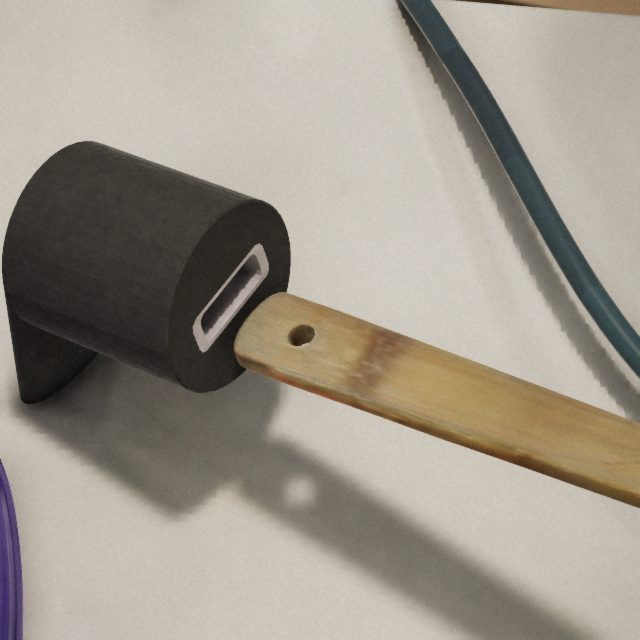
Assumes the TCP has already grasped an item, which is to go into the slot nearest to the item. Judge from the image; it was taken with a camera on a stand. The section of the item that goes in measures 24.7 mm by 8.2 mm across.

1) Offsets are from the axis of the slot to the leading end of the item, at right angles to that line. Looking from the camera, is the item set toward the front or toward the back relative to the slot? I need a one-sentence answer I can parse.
It is set toward the back.
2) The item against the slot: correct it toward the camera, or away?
toward the camera
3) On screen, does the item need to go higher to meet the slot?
Yes
